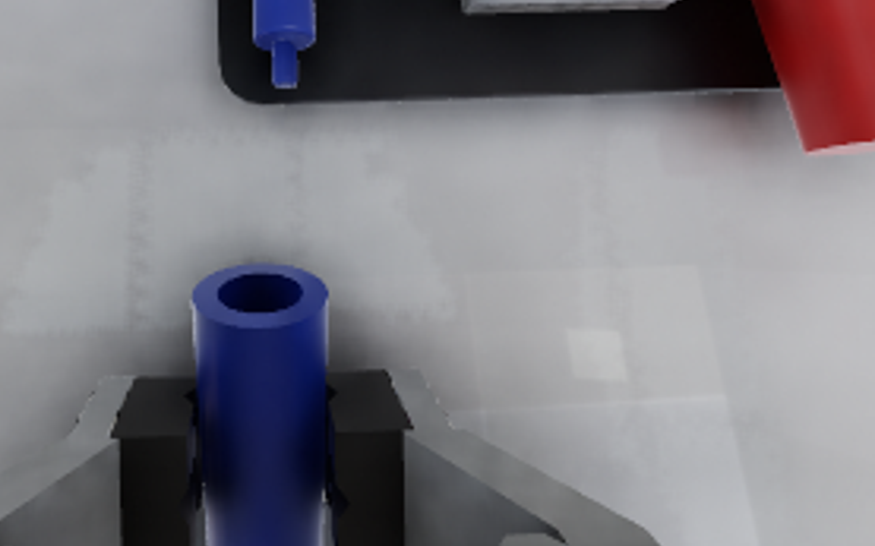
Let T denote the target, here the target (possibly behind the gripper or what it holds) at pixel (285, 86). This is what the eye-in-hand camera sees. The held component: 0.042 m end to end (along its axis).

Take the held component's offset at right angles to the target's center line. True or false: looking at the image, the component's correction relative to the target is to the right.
True
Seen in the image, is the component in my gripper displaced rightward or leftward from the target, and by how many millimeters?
Leftward, 5.0 mm
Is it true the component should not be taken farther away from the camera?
No
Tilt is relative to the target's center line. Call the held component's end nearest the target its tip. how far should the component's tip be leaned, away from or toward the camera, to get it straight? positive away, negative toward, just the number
+22°
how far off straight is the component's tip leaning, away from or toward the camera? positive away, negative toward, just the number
-22°
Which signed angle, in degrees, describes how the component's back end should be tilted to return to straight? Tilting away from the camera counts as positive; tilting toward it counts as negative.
-22°
